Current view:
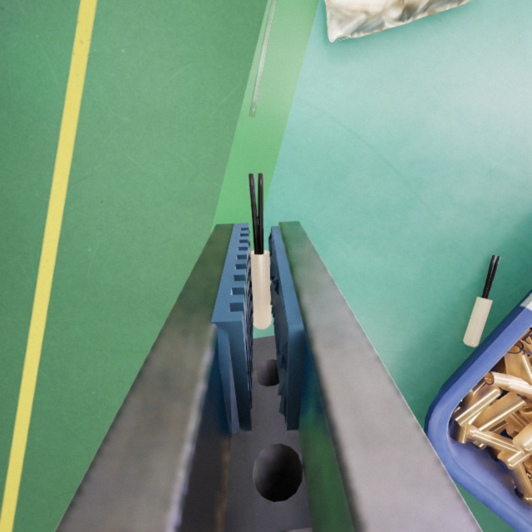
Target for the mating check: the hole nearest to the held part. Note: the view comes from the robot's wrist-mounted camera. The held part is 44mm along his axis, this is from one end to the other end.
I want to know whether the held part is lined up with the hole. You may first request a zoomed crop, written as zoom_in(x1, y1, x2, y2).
zoom_in(140, 200, 350, 410)
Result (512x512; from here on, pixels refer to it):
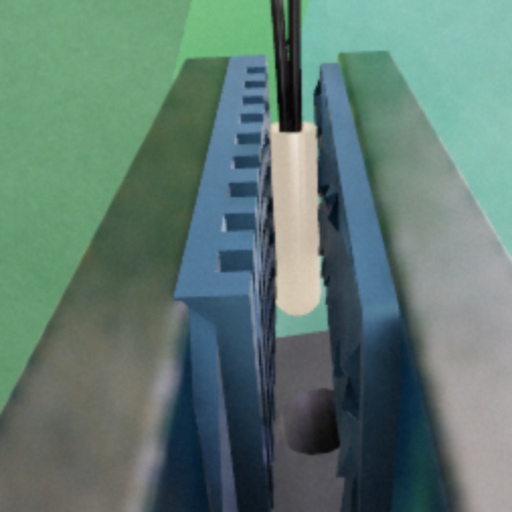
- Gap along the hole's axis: 0.019 m
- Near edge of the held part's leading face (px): [300, 319]
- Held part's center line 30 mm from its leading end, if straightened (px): [257, 72]

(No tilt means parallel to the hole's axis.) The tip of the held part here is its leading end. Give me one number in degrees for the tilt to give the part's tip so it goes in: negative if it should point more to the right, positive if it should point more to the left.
-7°

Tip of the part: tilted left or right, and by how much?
Left by 7°

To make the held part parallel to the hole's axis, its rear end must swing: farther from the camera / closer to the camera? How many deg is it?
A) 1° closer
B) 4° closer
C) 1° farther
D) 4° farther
B
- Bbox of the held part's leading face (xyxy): [275, 295, 320, 319]
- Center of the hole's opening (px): [318, 419]
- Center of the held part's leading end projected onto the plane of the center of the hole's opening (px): [318, 425]
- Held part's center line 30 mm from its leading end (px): [288, 65]
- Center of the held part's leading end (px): [297, 307]

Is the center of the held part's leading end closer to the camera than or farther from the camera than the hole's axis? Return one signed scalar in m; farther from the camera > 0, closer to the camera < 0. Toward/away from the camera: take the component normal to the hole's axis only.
-0.001

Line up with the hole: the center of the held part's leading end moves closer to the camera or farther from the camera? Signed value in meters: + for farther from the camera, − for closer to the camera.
0.001
